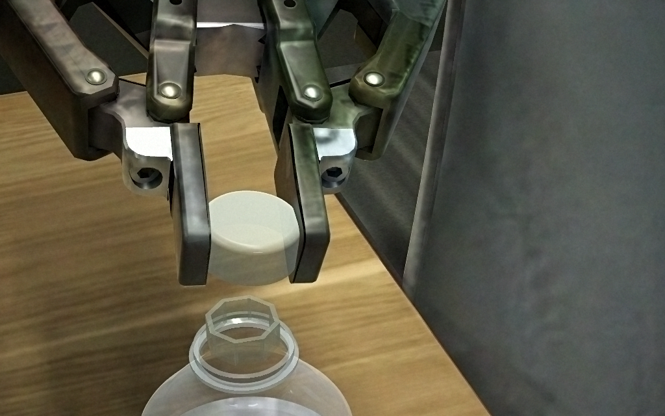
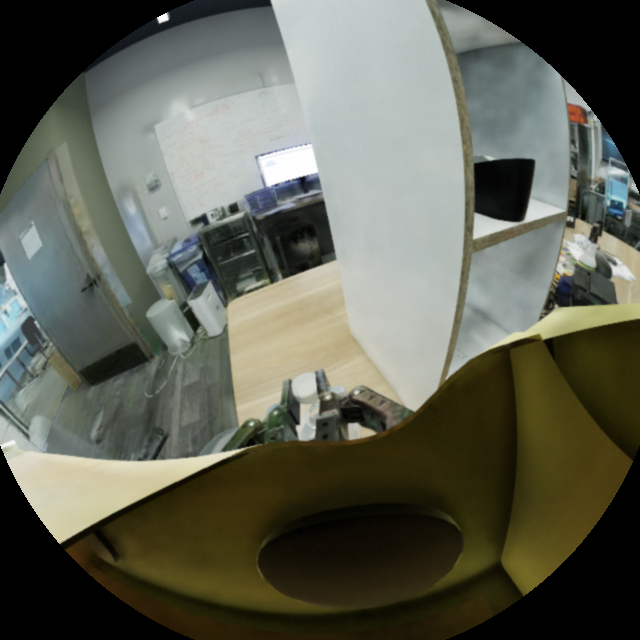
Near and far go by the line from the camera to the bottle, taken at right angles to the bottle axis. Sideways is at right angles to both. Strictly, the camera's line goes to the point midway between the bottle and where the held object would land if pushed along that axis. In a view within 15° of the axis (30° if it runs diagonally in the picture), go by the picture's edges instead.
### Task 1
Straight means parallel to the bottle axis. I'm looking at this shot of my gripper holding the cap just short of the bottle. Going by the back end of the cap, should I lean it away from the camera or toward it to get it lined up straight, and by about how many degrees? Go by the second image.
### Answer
Toward the camera, 3°

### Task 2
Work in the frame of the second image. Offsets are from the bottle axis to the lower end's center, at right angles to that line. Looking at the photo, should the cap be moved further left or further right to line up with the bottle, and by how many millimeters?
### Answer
Further right, 0.7 mm

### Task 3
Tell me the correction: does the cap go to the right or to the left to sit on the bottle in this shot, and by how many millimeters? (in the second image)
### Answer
To the right, 0.7 millimeters

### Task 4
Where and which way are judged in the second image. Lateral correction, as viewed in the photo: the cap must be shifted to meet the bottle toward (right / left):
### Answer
Right

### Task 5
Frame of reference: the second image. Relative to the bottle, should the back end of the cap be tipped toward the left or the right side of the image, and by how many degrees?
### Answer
Toward the right side, 5 degrees

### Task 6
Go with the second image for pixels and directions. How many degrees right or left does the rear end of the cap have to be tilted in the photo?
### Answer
5° right.

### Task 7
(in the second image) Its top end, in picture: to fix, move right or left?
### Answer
right

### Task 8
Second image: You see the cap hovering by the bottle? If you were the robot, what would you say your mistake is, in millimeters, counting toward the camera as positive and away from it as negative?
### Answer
-4.4 mm

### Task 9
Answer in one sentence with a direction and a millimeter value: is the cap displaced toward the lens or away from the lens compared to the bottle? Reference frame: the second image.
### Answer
It is displaced 4.4 mm away from the lens.

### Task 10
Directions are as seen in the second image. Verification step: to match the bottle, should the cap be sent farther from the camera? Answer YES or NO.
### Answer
NO
